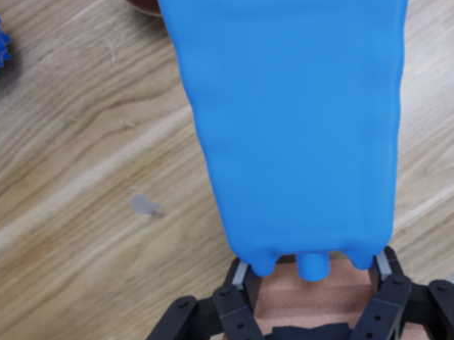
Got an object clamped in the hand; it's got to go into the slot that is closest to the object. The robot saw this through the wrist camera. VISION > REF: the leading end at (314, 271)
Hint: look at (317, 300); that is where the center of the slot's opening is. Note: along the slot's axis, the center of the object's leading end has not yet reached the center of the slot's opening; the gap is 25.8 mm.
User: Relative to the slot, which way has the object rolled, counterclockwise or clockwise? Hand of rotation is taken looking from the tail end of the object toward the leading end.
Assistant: clockwise
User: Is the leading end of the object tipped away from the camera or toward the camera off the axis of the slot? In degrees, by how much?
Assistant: toward, 1°
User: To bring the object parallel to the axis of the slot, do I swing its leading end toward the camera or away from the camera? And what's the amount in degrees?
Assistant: away, 1°
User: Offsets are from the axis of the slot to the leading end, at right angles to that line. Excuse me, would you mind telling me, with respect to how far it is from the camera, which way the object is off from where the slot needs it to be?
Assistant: Too near the camera
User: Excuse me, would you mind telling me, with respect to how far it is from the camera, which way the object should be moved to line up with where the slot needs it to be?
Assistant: Farther from the camera
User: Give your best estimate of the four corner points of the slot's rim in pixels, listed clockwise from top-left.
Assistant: (258, 291), (374, 283), (382, 310), (253, 319)
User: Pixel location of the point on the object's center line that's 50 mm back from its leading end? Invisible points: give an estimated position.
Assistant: (306, 194)
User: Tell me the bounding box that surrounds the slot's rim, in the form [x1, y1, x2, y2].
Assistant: [253, 283, 382, 319]
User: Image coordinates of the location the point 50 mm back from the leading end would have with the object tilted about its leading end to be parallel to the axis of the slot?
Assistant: (307, 195)
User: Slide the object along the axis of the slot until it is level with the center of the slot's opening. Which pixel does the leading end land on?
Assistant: (316, 302)
